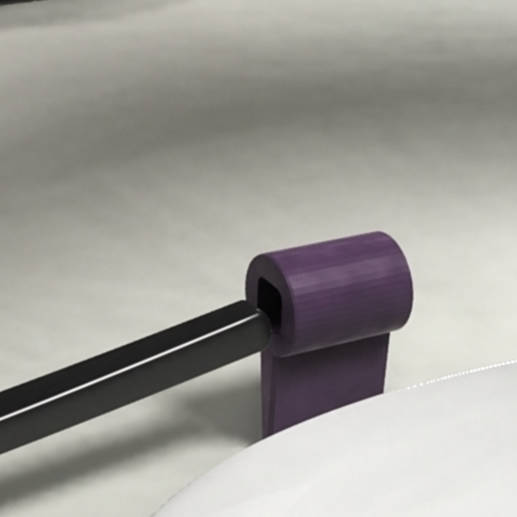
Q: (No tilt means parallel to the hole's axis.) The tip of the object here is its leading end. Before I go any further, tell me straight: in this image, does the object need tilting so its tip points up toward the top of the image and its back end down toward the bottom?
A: No
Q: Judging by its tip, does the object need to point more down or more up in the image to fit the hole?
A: down
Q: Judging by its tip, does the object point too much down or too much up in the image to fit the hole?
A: up
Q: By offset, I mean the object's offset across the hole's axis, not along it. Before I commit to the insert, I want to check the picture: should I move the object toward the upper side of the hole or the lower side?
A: Move it toward the upper side in the picture.
